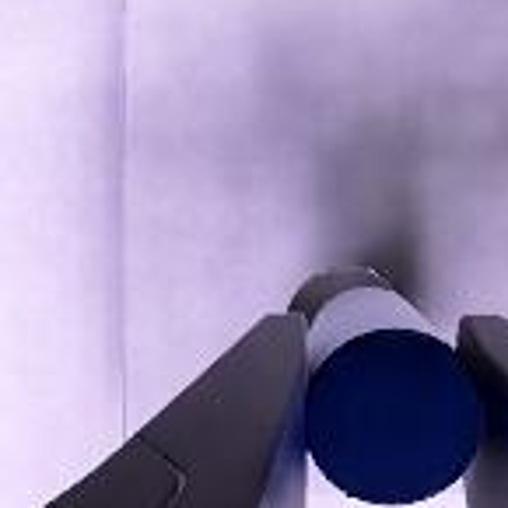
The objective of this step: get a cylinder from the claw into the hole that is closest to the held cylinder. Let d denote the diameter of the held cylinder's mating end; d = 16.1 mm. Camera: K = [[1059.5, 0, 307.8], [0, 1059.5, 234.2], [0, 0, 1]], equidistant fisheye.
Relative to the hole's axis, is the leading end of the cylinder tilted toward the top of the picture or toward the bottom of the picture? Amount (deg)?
Down, 1 deg
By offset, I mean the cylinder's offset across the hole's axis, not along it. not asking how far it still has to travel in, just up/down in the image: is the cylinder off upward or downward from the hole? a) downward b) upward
a
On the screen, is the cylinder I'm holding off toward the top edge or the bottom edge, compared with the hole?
bottom
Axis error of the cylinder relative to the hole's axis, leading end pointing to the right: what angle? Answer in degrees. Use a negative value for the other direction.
1
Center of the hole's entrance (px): [346, 327]
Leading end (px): [367, 347]
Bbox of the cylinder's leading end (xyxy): [307, 287, 427, 405]
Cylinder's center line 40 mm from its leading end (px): [388, 400]
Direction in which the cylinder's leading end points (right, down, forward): [0.01, -0.02, 1.00]
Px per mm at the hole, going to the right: 7.3
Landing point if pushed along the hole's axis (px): [366, 343]
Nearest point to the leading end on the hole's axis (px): [347, 330]
